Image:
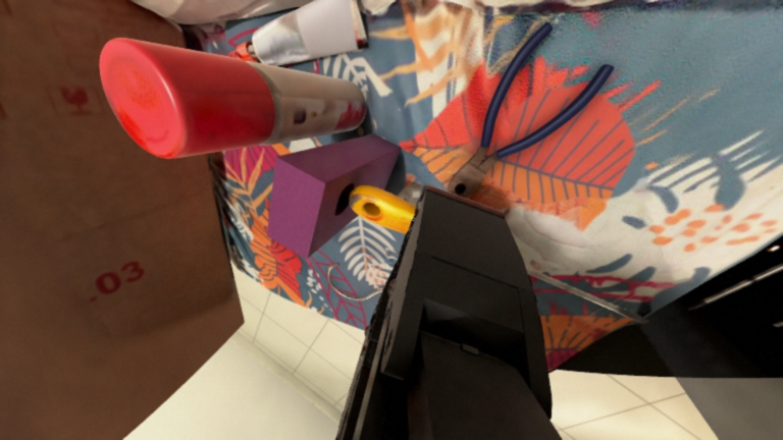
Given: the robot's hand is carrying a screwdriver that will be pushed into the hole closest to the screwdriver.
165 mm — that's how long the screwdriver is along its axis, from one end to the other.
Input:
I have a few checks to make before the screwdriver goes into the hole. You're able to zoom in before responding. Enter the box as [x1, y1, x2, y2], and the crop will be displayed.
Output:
[310, 150, 420, 260]
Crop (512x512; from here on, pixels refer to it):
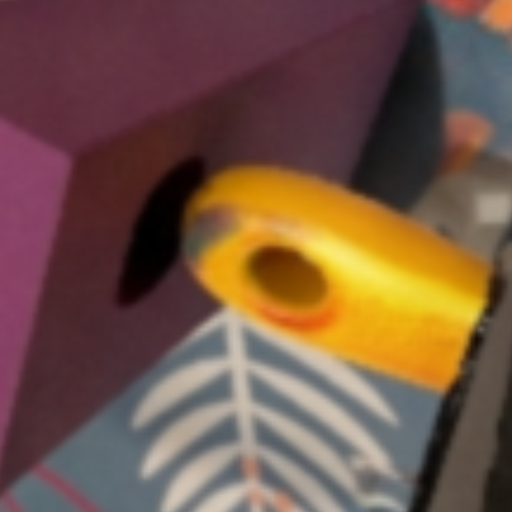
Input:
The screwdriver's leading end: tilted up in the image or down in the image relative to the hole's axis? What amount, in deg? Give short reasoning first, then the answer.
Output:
Leading end at [187, 206]
30 mm back along its center line: [407, 303]
If it were straight, that would be at [398, 321]
The difference has a component of 20.6 px up in the image
At about 8.28 px/mm, that's 20.6 / 8.28 = 2.5 mm
Its rear end leans asin(2.5 / 30) = 5° that way, so its leading end points down in the image
So: down, 5°
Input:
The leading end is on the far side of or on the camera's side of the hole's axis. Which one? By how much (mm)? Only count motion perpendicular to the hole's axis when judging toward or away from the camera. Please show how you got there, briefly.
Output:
Leading end at [187, 206], hole at [161, 232]
Gap along the axis ≈ 0.3 mm
Pushed straight in, it lands at [184, 205]
Its miss has a component of 7.6 px away from the camera
Scale that way ≈ 2.71 px/mm
Offset = 7.6 / 2.71 = 2.8 mm
So: far side, 2.8 mm
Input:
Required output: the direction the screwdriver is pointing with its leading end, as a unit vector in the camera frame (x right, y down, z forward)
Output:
[-0.91, -0.40, 0.12]
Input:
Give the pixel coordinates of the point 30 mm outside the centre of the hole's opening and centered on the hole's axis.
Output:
[376, 350]
